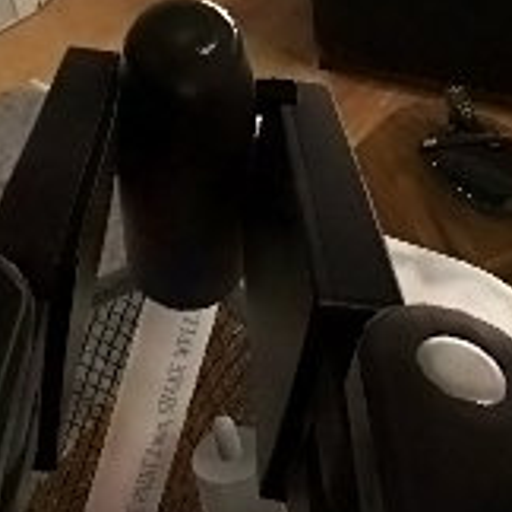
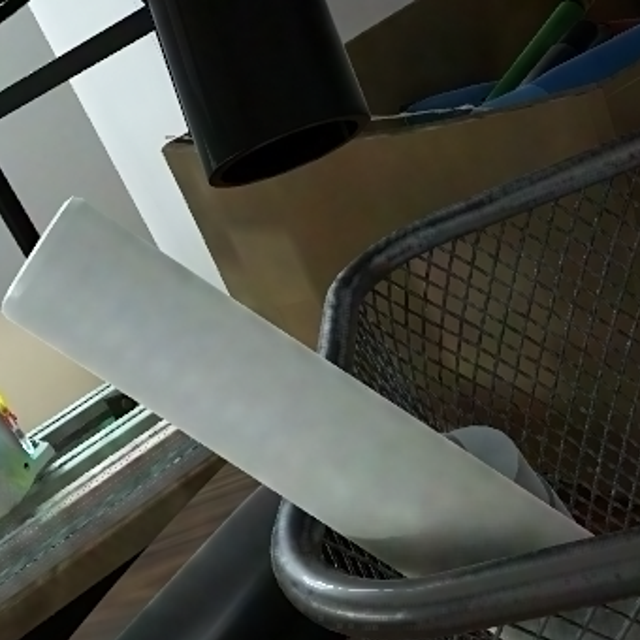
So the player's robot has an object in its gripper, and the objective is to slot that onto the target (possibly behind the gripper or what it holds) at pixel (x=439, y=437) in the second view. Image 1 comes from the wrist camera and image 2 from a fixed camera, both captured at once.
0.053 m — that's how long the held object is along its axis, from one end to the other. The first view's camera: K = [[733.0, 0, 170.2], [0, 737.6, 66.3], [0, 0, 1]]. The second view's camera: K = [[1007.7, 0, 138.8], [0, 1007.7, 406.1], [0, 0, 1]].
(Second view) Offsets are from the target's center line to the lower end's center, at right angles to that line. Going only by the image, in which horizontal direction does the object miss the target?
Leftward

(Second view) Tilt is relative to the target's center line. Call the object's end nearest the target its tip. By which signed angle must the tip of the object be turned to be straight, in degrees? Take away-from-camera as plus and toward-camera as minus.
+24°

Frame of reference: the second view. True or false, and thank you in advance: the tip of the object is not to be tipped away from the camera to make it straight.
False

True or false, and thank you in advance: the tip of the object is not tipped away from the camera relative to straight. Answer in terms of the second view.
True
